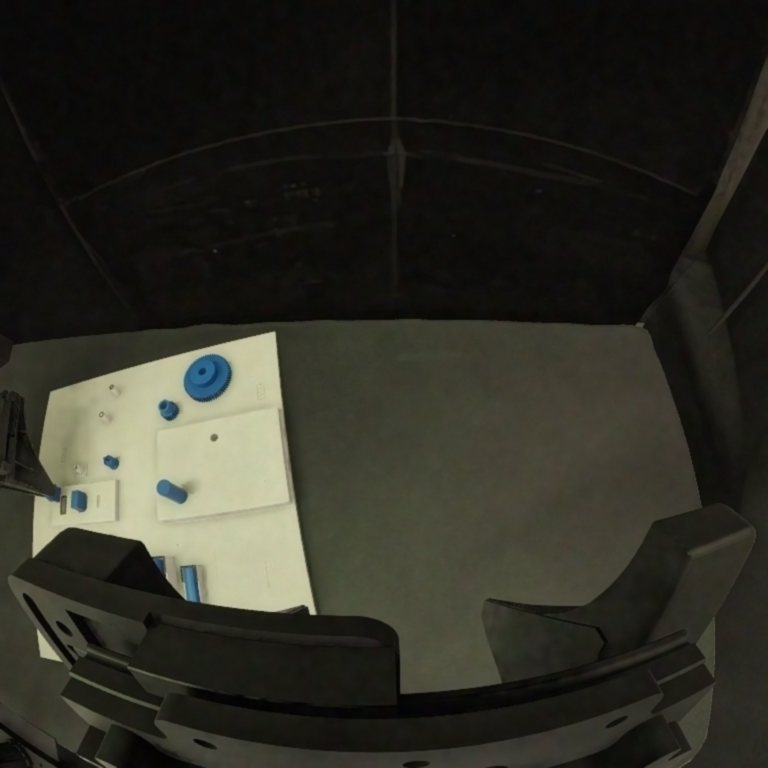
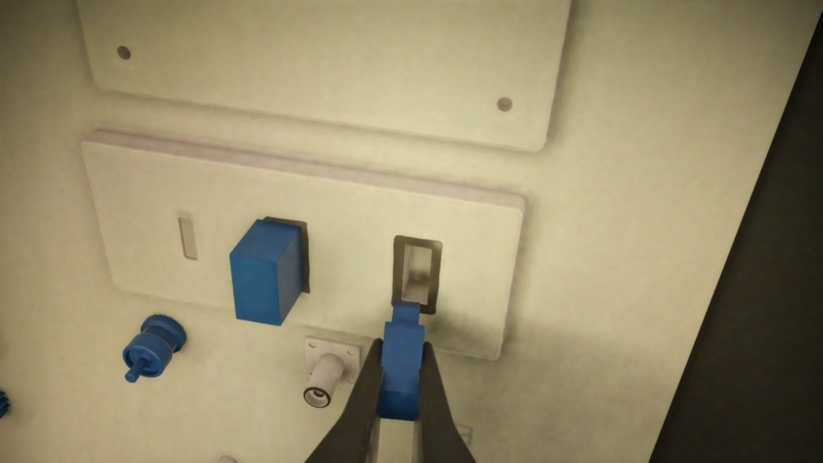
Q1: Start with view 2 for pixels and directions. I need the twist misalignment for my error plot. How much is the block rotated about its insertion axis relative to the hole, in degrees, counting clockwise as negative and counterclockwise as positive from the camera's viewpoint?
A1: -2°

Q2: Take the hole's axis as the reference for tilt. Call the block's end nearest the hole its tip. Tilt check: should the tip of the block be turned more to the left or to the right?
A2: right

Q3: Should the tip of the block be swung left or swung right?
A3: It should be swung right.

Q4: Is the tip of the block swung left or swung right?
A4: It's swung left.

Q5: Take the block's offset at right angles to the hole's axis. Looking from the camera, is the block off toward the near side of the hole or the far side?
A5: Far side

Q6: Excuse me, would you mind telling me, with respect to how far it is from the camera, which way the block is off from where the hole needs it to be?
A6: Too far from the camera

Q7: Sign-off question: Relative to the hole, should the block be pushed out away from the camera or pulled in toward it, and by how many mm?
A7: In toward the camera, 9.7 mm
